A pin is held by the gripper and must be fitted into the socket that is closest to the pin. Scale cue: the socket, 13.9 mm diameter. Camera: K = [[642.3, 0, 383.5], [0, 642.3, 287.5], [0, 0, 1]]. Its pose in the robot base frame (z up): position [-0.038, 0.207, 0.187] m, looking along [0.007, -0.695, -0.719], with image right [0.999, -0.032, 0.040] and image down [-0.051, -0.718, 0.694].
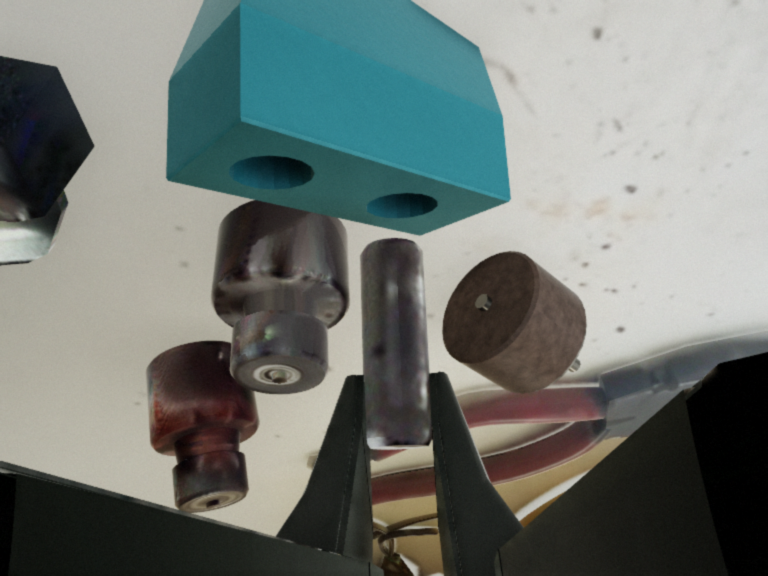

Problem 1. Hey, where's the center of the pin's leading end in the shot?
(391, 247)
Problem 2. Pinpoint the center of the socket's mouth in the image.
(401, 206)
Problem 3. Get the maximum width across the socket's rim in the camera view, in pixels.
71 px
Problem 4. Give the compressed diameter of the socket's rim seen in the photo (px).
25 px
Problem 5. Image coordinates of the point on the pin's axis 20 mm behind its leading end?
(395, 349)
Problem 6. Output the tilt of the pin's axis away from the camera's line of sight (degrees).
69 deg
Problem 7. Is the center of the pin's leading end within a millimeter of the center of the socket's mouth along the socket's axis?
No
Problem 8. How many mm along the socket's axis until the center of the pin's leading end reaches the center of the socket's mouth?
8.2 mm
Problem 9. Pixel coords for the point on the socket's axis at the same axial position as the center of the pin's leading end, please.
(404, 246)
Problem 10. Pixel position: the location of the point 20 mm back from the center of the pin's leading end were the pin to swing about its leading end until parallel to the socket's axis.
(397, 350)
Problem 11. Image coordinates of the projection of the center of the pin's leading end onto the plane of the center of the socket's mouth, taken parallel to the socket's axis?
(389, 207)
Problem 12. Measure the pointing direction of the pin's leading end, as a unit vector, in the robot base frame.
[0.01, 0.47, -0.88]
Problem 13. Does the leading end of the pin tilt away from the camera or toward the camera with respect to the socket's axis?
Away
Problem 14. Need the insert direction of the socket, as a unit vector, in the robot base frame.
[0.00, 0.55, -0.84]
